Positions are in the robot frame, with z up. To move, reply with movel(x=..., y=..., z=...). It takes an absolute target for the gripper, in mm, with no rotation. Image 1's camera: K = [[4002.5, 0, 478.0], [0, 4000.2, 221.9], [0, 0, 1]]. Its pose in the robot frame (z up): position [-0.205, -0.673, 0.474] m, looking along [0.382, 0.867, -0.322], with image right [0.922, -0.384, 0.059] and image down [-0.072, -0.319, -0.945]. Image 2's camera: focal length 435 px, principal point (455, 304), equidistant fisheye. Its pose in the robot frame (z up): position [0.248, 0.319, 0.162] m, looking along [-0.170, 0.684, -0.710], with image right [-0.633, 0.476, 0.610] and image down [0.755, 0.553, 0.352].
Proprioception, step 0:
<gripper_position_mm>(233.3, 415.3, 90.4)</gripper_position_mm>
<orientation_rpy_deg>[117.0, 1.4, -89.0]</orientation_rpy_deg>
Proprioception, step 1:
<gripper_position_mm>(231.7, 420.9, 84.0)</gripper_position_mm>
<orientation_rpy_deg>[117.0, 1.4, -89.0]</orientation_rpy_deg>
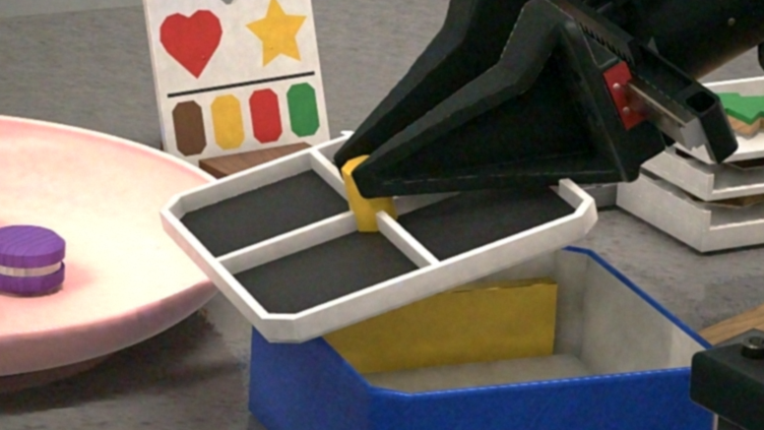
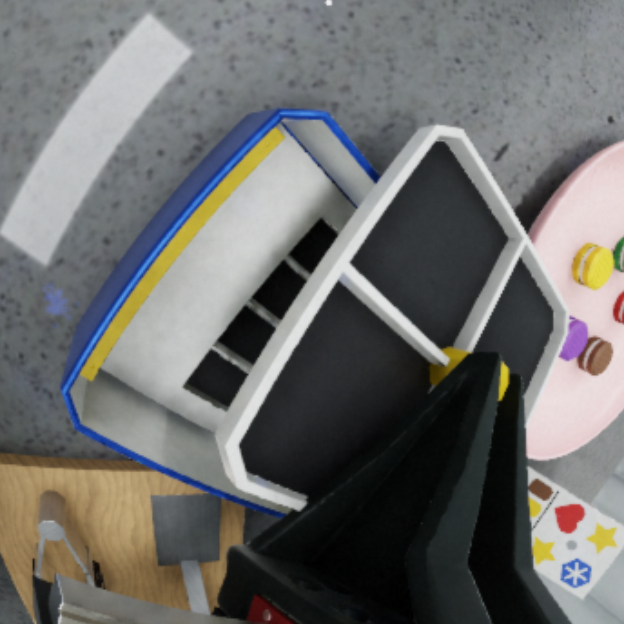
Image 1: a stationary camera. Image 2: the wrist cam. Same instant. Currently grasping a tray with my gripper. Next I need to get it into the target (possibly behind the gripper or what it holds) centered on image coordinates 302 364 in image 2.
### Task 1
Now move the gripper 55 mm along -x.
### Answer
movel(x=176.7, y=420.9, z=84.0)
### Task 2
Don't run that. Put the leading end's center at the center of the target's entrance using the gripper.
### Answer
movel(x=259.2, y=395.4, z=62.8)
